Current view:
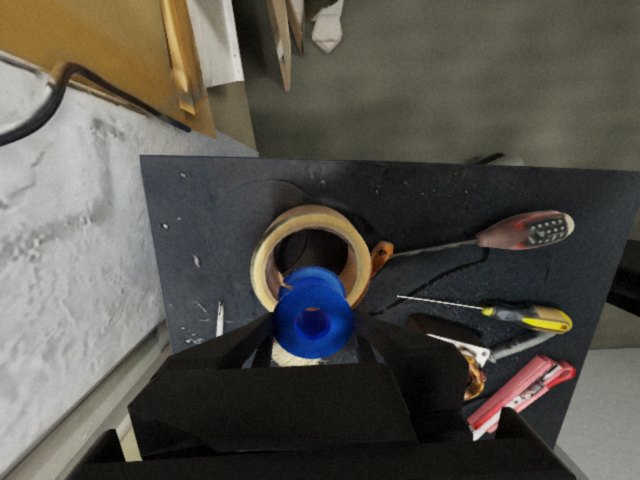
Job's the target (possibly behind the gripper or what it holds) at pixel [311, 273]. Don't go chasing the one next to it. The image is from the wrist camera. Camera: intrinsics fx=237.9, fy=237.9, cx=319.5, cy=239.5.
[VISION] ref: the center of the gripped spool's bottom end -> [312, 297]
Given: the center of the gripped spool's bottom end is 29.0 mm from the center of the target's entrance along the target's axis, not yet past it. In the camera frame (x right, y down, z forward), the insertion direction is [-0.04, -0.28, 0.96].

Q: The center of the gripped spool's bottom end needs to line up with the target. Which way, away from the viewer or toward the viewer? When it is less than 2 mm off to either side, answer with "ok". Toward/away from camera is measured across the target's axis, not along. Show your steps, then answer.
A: Leading end at [312, 297], target at [311, 273]
Gap along the axis ≈ 29.0 mm
Pushed straight in, it lands at [311, 280]
Its miss has a component of 6.6 px away from the viewer
Scale that way ≈ 1.07 px/mm
Offset = 6.6 / 1.07 = 6.2 mm
Answer: Toward
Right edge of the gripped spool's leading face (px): [345, 296]
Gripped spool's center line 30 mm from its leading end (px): [312, 320]
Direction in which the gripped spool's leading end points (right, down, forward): [-0.04, -0.25, 0.97]
